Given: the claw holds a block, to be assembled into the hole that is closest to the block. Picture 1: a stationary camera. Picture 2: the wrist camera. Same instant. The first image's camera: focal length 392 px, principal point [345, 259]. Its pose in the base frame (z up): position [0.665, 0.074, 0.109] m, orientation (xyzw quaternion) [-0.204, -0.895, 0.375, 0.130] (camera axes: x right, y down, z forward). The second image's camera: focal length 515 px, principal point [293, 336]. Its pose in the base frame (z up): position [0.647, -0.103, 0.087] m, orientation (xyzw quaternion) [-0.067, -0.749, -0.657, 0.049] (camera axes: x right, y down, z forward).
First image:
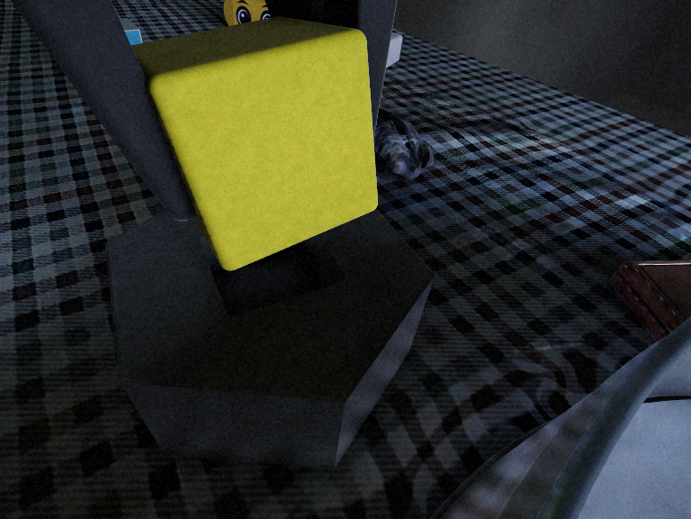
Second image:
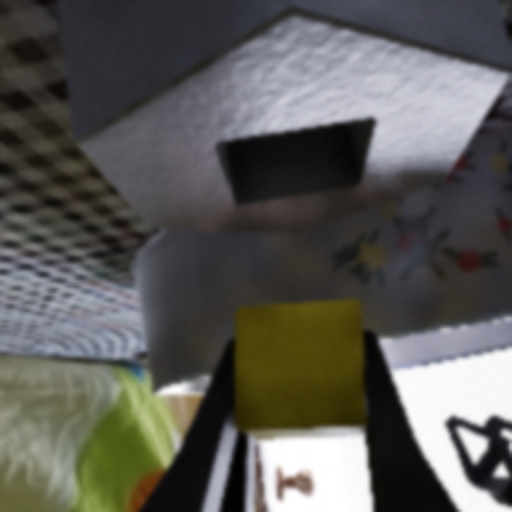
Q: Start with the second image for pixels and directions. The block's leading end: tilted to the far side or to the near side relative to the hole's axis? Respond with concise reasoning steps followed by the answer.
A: If it were straight, the block would be seen about 81° from end-on
It's seen about 72° from end-on
Its back end leans 81 - 72 = 9° to the near side, so its leading end points to the far side
So: far side

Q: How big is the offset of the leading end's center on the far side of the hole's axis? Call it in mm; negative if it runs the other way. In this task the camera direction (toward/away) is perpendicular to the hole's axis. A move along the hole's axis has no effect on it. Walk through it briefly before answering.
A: The second image: leading end at [302, 319], hole at [296, 166]
The first image: leading end at [276, 206], hole at [270, 257]
Let g be the gap along the axis, d the offset away from the second image's camera, and s the offset to the right in the second image
s ≈ -4.4 mm
In the second image it looks 34.5 mm out along the axis: 0.9 g + 0.43 d + 0.01 s = 34.5
In the first image it looks 9.0 mm out along the axis: 0.73 g - 0.65 d + 0.22 s = 9.0
Solving: g = 29.7 mm, d = 18.1 mm
So: 18.1

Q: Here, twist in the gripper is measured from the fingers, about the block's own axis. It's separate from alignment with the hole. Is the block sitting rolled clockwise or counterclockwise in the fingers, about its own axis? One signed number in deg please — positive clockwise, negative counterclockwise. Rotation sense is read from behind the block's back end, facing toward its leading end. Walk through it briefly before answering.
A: Across its leading end, its midline runs from [246, 323] to [360, 316]
Square in the fingers, that would run from [246, 323] to [360, 316]
So it's rolled about 0°
So: 0

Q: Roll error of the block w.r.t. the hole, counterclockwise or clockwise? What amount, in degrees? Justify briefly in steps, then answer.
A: Across its leading end, its midline runs from [246, 323] to [360, 316]
Matched to the hole, that would run from [245, 321] to [359, 317]
So it's rolled about 5° counterclockwise
So: counterclockwise, 5°

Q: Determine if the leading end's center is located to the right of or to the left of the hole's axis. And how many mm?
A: left, 4.4 mm

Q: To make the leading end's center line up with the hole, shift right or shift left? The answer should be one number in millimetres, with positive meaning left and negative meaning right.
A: -4.4

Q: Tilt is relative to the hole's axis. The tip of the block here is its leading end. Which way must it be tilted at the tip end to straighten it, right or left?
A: left
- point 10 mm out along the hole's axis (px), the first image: [268, 227]
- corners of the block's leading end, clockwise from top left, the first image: [183, 202], [309, 159], [382, 211], [226, 278]
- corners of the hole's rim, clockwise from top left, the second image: [213, 142], [378, 115], [359, 185], [235, 205]
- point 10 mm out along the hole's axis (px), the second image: [304, 211]
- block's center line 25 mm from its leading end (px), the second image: [306, 425]
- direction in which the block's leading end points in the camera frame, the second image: [-0.03, -0.96, 0.27]
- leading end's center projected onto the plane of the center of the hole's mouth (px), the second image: [283, 202]
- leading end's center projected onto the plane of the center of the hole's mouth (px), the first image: [281, 311]
